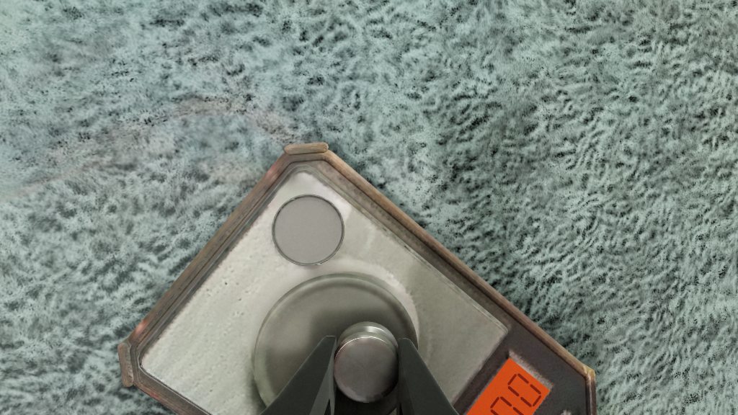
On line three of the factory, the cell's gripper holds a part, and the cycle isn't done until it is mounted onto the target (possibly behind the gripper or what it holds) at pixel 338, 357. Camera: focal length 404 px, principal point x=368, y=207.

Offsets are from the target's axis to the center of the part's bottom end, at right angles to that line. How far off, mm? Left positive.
-7.8 mm
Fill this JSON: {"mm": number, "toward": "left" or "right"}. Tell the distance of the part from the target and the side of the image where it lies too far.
{"mm": 7.8, "toward": "right"}
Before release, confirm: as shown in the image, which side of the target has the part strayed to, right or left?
Right
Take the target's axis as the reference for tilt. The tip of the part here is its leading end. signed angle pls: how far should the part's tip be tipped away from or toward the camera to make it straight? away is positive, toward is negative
-5°
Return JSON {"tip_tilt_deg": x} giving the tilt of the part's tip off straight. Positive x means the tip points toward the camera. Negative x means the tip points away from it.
{"tip_tilt_deg": -5}
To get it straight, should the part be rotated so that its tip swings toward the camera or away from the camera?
Toward the camera
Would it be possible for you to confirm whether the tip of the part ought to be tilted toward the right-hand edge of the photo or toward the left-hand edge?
It ought to be tilted toward the left-hand edge.
